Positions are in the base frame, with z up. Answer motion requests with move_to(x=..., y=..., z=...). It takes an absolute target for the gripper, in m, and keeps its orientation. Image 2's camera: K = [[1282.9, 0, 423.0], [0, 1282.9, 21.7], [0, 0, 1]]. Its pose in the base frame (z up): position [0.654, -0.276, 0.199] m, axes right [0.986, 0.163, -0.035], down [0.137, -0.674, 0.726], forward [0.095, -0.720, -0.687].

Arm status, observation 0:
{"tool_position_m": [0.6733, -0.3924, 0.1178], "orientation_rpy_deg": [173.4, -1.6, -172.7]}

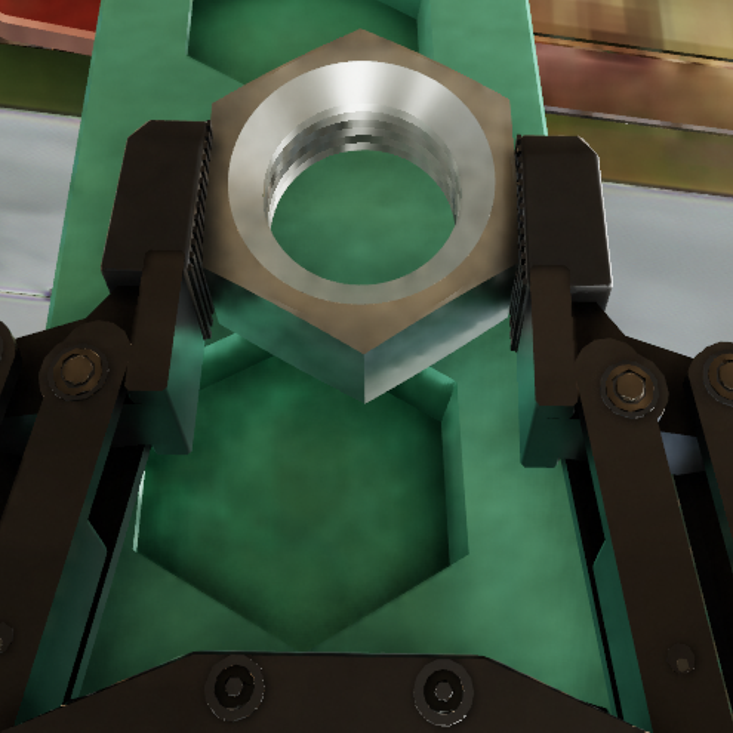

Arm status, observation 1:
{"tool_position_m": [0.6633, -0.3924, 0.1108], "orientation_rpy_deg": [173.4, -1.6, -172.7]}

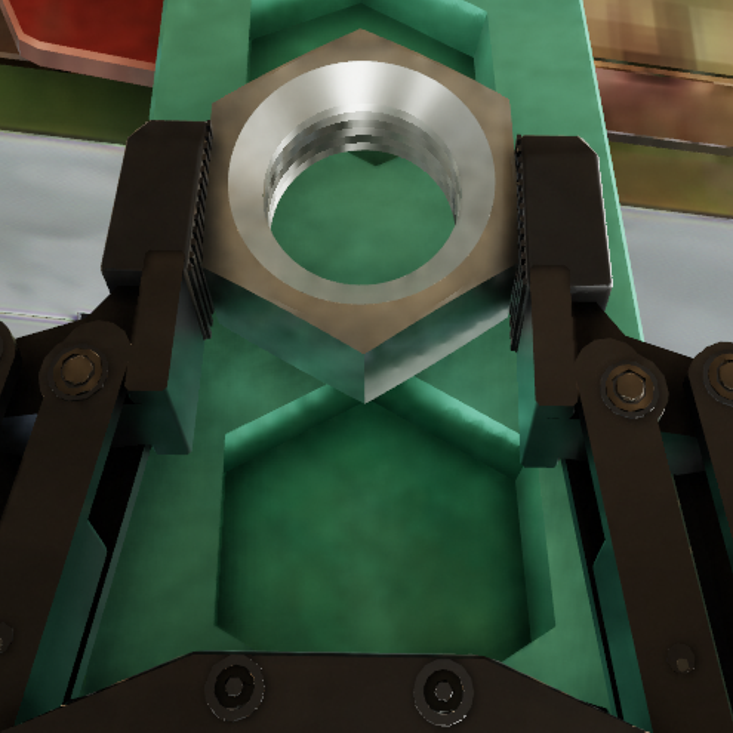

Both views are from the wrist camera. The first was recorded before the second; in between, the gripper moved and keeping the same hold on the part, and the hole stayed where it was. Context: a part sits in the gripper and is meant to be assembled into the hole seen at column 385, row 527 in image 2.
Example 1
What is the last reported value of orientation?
[173.4, -1.6, -172.7]
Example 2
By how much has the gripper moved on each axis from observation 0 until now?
[-0.0100, 0.0000, -0.0070]
